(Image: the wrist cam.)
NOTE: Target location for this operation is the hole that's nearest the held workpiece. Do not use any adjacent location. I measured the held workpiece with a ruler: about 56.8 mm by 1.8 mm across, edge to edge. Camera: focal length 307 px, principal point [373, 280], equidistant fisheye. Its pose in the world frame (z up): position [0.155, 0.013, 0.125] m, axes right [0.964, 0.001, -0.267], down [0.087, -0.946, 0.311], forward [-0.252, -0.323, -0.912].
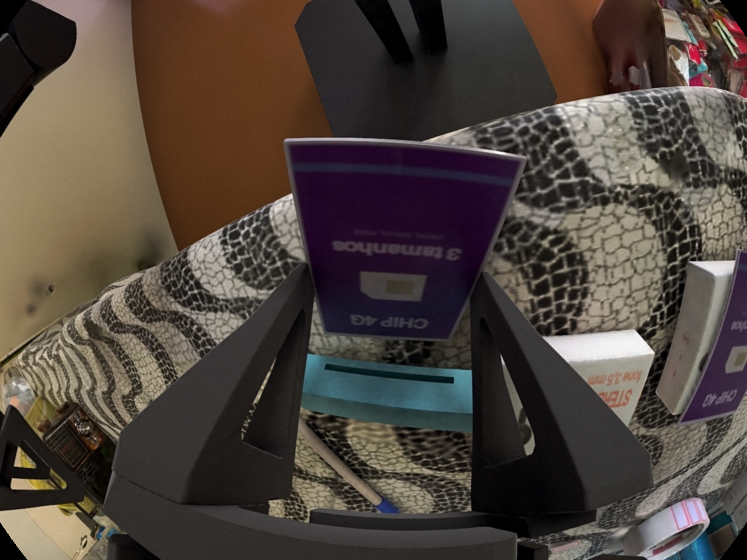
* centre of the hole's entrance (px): [386, 374]
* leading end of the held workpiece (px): [387, 337]
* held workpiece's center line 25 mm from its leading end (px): [390, 306]
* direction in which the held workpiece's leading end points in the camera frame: [-0.02, 0.61, 0.79]
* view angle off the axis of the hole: 29°
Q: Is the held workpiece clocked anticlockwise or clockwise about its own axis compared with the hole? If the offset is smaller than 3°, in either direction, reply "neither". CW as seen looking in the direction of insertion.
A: anticlockwise
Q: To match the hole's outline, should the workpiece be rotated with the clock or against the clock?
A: with
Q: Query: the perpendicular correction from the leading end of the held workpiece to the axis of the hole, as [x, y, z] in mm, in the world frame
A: [2.3, -6.8, 13.7]
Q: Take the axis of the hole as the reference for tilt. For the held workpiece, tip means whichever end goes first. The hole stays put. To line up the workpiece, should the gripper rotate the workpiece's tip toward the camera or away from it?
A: Rotate the tip 10° toward the camera.
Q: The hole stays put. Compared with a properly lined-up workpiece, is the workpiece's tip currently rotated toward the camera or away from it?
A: The tip is rotated 10° away from the camera.
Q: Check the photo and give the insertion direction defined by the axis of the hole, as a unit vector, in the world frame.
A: [0.04, -0.89, -0.45]
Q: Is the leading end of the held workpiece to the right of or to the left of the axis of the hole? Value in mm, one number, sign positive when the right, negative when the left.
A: 4.1
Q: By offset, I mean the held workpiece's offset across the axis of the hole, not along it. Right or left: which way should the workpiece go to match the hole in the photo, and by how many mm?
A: Left, 4.1 mm
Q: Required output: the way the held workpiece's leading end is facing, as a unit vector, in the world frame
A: [-0.16, -0.84, -0.52]
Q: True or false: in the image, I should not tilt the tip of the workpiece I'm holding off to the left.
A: True
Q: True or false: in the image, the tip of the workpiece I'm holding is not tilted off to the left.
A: False
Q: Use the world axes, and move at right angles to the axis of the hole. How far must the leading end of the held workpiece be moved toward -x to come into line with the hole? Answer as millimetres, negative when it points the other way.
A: -2.3
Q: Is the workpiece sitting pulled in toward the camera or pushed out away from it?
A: Pushed out away from the camera, 15.0 mm.
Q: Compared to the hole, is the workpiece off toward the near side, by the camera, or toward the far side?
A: Toward the far side, 15.0 mm.
